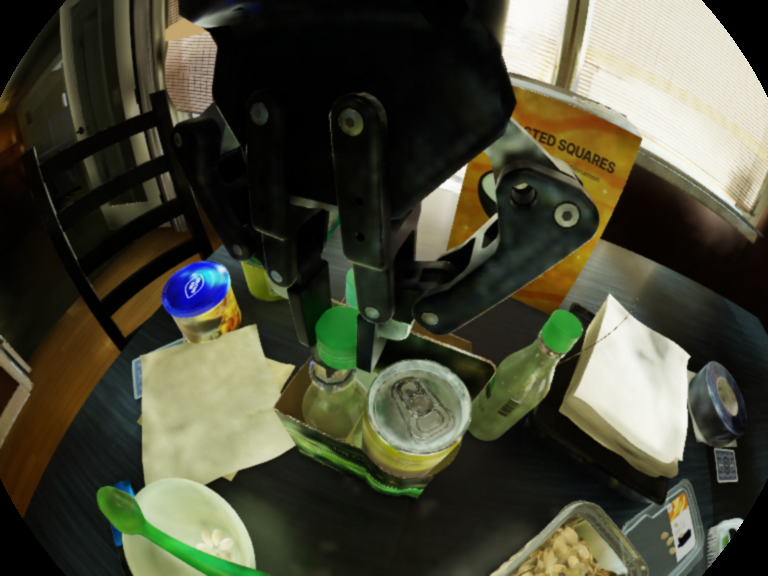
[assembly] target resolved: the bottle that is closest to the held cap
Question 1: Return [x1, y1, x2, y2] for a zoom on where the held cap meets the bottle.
[300, 280, 420, 400]
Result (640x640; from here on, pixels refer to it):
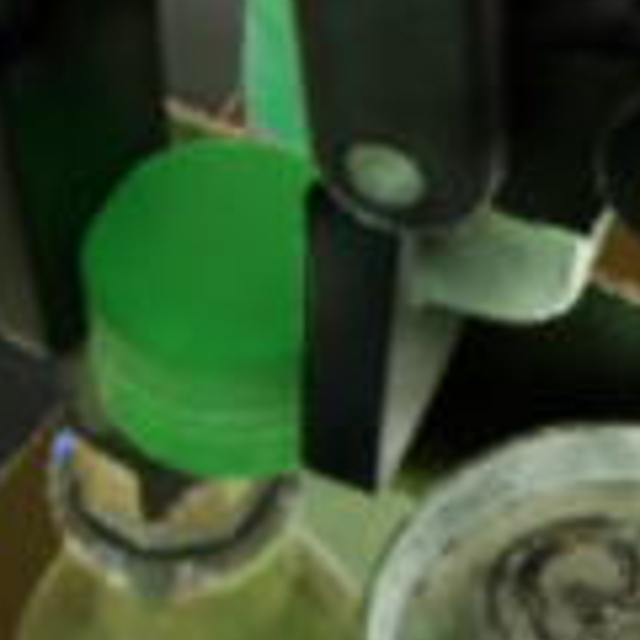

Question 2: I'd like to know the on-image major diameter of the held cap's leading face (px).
277 px

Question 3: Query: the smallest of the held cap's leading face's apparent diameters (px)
226 px

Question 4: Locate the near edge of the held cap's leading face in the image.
(249, 487)

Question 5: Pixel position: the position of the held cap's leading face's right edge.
(376, 358)

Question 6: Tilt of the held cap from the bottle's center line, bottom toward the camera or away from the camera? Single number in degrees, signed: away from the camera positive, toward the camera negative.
0

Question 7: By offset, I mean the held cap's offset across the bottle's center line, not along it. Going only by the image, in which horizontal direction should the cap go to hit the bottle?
Leftward

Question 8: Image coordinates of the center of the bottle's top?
(163, 381)

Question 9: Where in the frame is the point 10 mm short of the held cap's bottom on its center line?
(234, 302)

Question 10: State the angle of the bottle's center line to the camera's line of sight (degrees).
34°

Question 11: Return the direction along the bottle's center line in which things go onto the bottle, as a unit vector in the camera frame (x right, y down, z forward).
[-0.08, 0.72, 0.69]

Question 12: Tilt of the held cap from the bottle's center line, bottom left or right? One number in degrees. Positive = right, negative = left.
0

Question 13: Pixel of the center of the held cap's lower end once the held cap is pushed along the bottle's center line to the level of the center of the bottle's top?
(238, 386)

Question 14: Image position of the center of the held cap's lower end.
(237, 368)
